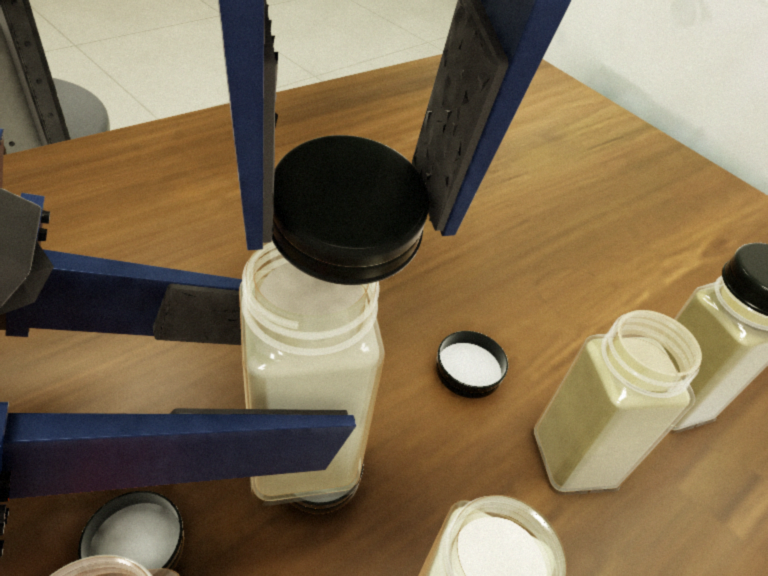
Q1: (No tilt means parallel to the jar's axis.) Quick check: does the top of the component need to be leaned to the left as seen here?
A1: Yes.
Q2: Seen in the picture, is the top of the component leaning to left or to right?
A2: right
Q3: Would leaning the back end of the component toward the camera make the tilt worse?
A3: Yes
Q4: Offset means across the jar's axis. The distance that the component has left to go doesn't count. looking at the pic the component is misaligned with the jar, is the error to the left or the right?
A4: to the right
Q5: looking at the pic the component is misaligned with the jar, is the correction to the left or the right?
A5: to the left
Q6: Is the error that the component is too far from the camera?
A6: Yes
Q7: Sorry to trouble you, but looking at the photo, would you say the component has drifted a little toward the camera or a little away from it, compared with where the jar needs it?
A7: away
